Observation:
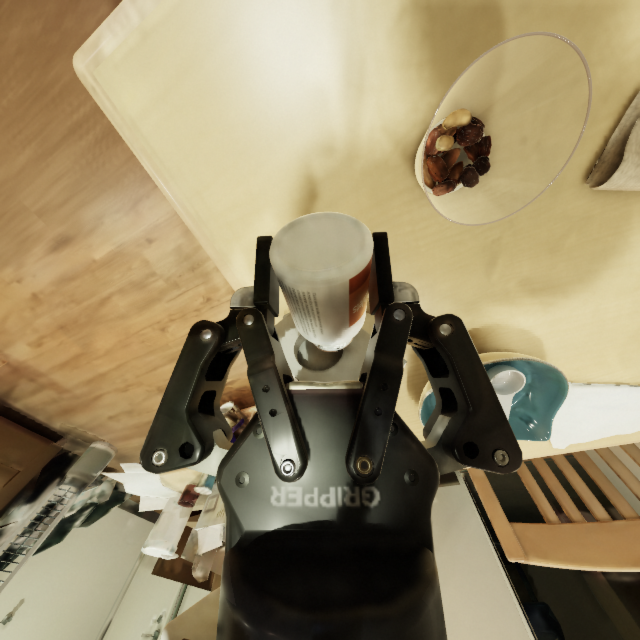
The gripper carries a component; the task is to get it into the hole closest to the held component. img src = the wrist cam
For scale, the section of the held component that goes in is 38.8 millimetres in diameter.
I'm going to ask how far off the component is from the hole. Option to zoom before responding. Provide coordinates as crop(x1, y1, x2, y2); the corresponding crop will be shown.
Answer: crop(250, 190, 450, 390)
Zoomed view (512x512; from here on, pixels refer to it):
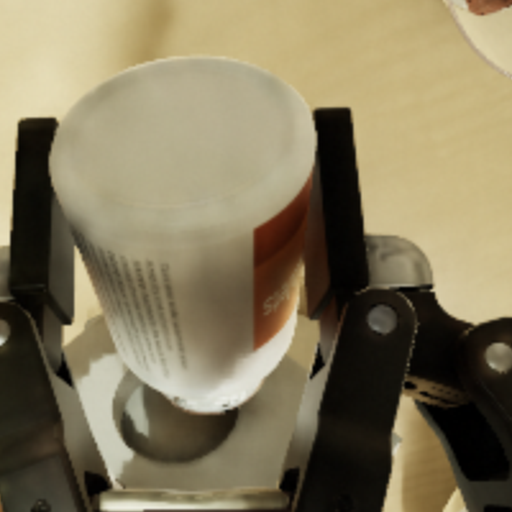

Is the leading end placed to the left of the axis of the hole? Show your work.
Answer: Leading end at (209, 362), hole at (175, 402)
Gap along the axis ≈ 6.6 mm
Pushed straight in, it lands at (210, 373)
Its miss has a component of 40.0 px right
Scale that way ≈ 3.12 px/mm
Offset = 40.0 / 3.12 = 12.8 mm
So: no

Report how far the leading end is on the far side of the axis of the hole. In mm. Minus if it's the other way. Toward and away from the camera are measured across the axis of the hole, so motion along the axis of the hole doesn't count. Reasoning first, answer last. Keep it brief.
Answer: Leading end at (209, 362), hole at (175, 402)
Gap along the axis ≈ 6.6 mm
Pushed straight in, it lands at (210, 373)
Its miss has a component of 21.6 px to the far side
Scale that way ≈ 2.73 px/mm
Offset = 21.6 / 2.73 = 7.9 mm
So: 7.9
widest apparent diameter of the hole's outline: 129 px
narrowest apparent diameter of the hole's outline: 114 px
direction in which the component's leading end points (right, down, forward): [0.11, 0.55, 0.83]
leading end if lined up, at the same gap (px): (172, 392)
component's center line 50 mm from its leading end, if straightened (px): (194, 255)
